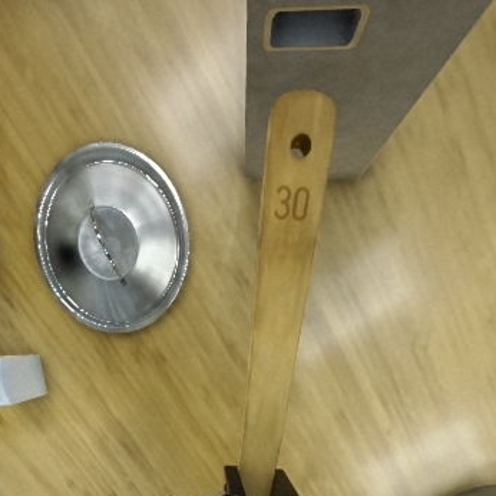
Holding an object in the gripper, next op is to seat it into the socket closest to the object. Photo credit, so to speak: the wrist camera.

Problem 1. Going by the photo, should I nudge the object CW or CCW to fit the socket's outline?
Nudge it 7° CCW.
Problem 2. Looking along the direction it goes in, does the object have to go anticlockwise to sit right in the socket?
Yes
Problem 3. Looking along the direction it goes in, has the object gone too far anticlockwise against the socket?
No
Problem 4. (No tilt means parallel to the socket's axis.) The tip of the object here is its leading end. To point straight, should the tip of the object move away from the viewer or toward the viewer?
toward
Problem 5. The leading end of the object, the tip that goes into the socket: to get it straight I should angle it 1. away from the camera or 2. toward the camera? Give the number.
2
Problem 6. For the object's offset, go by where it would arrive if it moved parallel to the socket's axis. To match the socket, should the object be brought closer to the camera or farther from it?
Closer
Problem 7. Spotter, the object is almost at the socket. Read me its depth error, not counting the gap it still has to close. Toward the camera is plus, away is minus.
-1.7 mm
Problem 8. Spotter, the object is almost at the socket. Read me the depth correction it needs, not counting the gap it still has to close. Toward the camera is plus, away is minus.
+1.7 mm
